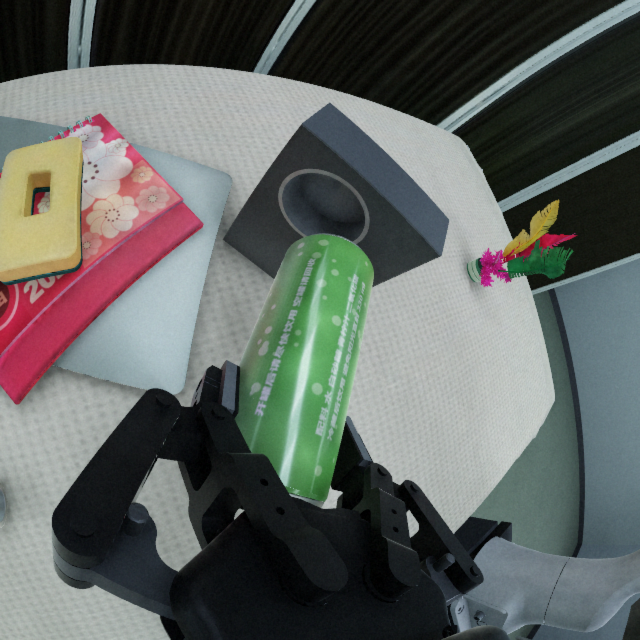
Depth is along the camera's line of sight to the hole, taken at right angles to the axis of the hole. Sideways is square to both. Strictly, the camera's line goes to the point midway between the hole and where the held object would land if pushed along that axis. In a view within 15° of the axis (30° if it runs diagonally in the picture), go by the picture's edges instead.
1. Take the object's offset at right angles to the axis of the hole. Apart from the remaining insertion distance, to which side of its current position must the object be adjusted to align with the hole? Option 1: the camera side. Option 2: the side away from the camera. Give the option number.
1
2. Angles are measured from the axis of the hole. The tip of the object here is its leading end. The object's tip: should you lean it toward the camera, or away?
toward
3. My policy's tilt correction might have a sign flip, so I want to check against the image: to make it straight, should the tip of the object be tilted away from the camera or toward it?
The tip should be tilted toward the camera.
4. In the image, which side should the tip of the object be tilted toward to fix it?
Right
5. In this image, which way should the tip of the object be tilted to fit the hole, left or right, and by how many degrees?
Right, 8 degrees
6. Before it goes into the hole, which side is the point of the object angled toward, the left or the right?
It's angled toward the left.
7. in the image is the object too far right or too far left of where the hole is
too far right
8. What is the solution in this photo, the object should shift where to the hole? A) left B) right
A
